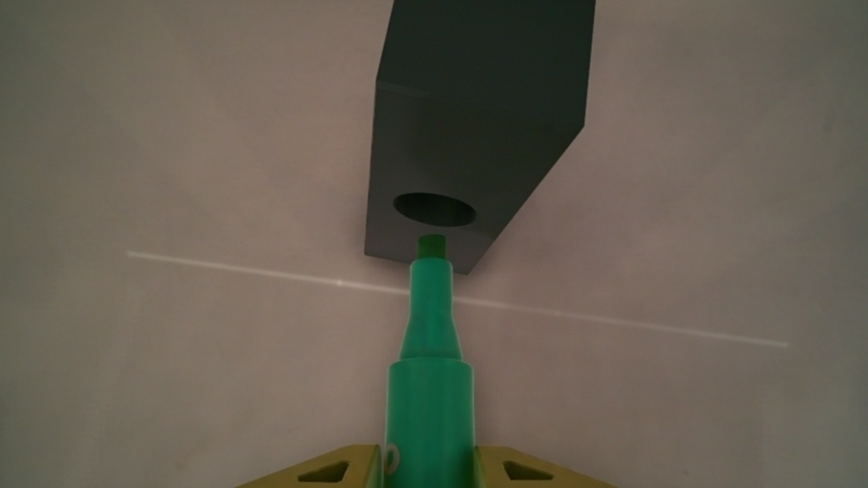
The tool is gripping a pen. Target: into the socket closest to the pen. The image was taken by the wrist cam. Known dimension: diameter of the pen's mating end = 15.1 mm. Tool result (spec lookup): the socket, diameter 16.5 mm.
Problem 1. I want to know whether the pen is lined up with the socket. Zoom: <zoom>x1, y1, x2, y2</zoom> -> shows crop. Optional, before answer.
<zoom>230, 98, 620, 488</zoom>
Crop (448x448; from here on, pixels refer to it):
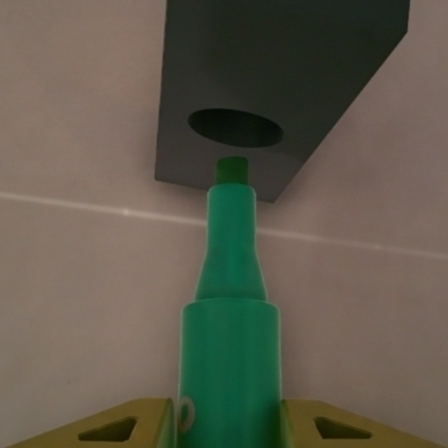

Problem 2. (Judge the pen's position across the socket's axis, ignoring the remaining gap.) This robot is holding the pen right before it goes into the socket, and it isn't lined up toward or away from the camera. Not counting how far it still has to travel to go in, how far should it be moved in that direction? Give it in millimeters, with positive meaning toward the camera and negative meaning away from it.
+3 mm

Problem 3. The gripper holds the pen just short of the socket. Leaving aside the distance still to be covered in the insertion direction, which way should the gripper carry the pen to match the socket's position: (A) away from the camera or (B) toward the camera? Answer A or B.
B

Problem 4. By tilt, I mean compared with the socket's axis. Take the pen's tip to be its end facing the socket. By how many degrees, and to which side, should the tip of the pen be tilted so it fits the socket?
8° to the right

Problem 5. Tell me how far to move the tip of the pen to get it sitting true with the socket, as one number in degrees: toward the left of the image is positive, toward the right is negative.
-8°

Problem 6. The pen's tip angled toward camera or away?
away

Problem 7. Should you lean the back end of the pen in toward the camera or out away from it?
away

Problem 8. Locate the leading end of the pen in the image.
(232, 156)

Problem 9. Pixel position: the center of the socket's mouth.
(235, 129)

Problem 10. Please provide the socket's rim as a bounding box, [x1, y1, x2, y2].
[187, 108, 284, 147]

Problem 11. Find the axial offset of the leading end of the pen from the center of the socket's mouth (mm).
4

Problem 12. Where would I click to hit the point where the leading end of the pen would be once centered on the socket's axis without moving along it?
(232, 150)

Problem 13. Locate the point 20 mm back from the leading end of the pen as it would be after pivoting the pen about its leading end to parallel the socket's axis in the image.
(212, 272)

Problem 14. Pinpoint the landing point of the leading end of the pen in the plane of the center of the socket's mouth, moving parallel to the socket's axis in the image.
(236, 136)
